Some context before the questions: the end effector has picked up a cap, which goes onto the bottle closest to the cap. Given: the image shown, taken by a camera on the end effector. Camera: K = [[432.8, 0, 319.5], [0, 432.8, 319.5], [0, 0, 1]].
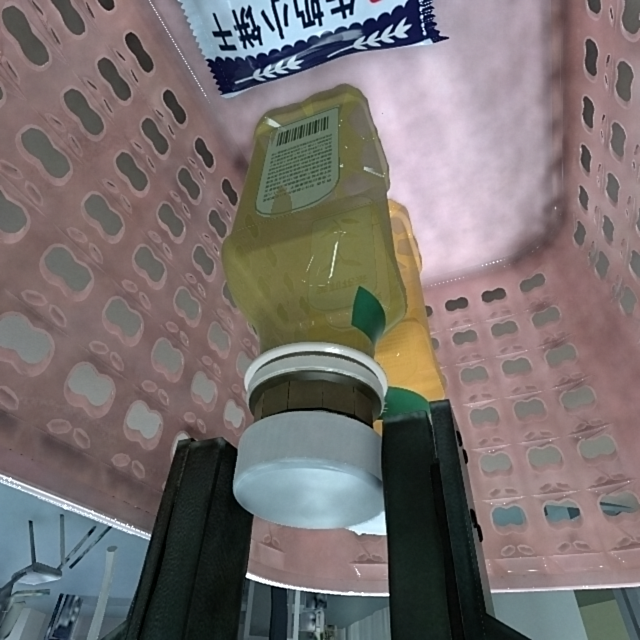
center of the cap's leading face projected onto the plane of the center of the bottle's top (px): (314, 434)
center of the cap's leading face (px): (313, 452)
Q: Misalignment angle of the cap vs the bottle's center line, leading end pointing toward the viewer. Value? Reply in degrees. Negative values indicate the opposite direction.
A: -5
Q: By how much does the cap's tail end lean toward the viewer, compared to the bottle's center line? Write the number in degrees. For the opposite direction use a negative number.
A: +5
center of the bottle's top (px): (313, 437)
